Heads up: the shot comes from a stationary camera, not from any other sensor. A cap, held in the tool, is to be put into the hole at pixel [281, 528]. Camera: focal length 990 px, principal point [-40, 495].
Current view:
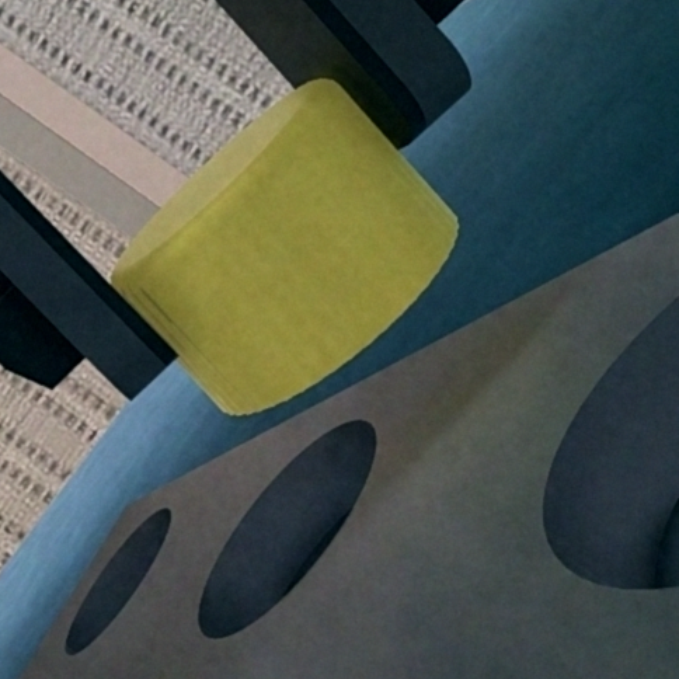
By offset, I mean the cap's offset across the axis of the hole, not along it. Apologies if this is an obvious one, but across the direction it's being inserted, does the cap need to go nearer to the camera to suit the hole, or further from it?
further

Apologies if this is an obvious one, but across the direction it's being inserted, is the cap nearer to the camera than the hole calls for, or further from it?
nearer

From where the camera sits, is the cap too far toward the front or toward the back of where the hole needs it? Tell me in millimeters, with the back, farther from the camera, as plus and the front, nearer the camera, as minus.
-5 mm

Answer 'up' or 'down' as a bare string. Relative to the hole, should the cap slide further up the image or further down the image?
down

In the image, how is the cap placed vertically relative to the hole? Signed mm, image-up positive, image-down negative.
+22 mm

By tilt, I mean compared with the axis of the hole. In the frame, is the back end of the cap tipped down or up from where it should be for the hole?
up

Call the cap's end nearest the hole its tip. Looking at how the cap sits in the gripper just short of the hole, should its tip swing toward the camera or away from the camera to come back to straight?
Its tip should swing 5.5° toward the camera.

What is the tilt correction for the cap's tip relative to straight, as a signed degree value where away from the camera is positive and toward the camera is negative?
-5.5°

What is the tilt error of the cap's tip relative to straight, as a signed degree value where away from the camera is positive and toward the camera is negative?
+5.5°
